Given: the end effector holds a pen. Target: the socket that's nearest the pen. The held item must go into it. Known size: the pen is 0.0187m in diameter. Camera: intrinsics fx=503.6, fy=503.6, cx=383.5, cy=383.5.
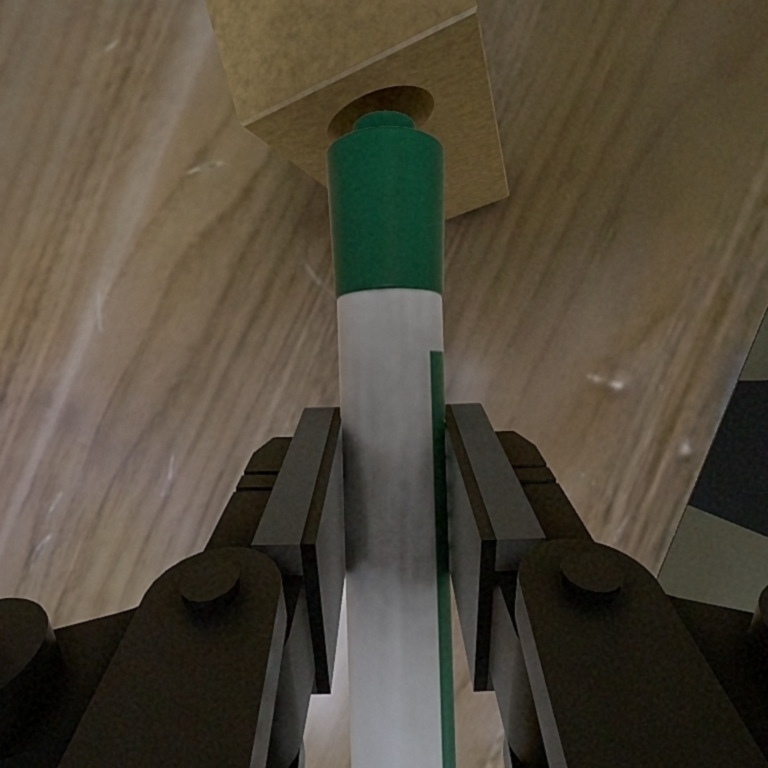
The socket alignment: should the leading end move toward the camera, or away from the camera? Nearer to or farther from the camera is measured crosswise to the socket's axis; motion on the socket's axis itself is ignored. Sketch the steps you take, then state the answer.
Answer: Leading end at (384, 126), socket at (380, 121)
Gap along the axis ≈ 8.1 mm
Pushed straight in, it lands at (370, 77)
Its miss has a component of 45.1 px toward the camera
Scale that way ≈ 3.11 px/mm
Offset = 45.1 / 3.11 = 14.5 mm
Answer: Away
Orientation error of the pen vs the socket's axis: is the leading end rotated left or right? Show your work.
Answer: Leading end at (384, 126)
50 mm back along its center line: (393, 441)
If it were straight, that would be at (470, 429)
The difference has a component of 76.1 px left
At about 6.29 px/mm, that's 76.1 / 6.29 = 12.1 mm
Its rear end leans asin(12.1 / 50) = 14° that way, so its leading end points right
Answer: Right
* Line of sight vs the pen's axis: 63 degrees
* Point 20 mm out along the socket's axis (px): (409, 224)
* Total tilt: 14 degrees
